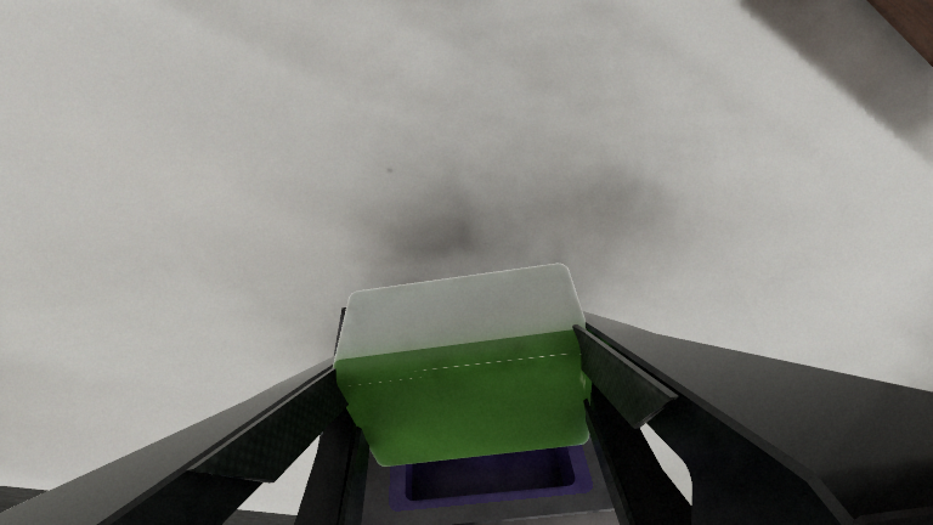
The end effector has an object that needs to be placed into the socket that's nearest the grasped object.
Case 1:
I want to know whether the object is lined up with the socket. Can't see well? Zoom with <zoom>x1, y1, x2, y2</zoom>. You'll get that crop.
<zoom>250, 135, 640, 525</zoom>
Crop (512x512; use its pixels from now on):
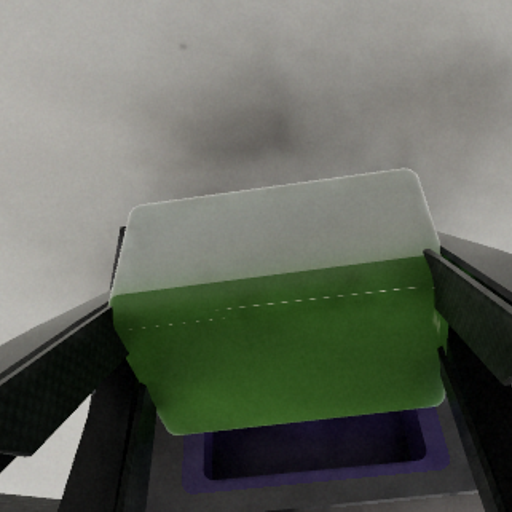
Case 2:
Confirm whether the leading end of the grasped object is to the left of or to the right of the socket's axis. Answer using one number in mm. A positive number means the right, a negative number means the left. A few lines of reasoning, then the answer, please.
Leading end at (301, 362), socket at (310, 413)
Gap along the axis ≈ 36.9 mm
Pushed straight in, it lands at (302, 444)
Its miss has a component of 8.2 px to the left
Scale that way ≈ 4.05 px/mm
Offset = 8.2 / 4.05 = 2.0 mm
Final answer: -2.0
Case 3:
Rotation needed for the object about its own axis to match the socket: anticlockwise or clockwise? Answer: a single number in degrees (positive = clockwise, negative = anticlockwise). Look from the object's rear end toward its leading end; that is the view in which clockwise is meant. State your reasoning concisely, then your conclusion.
Across its leading end, its midline runs from (175, 377) to (429, 347)
Matched to the socket, that would run from (175, 381) to (428, 342)
So it's rolled about 2° clockwise
Final answer: -2
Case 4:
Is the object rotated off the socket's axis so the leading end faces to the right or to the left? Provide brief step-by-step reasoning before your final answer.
Leading end at (301, 362)
30 mm back along its center line: (278, 265)
If it were straight, that would be at (299, 266)
The difference has a component of 21.3 px to the left
At about 5.93 px/mm, that's 21.3 / 5.93 = 3.6 mm
Its rear end leans asin(3.6 / 30) = 7° that way, so its leading end points to the right
Final answer: Right
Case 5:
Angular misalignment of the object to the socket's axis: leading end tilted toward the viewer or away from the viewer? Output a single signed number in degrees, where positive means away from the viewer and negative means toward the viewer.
-1
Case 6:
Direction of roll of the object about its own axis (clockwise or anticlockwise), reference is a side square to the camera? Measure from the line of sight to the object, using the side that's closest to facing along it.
Clockwise
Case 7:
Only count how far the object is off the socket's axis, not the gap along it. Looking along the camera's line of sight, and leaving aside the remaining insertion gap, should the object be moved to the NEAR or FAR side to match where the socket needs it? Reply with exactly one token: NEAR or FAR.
FAR
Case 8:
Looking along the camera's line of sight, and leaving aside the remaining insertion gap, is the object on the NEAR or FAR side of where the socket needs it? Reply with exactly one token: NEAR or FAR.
NEAR
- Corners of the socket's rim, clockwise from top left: (205, 372), (402, 355), (429, 459), (203, 481)
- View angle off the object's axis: 32 degrees
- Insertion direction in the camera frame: [0.03, 0.75, 0.66]
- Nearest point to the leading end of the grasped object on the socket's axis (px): (310, 329)
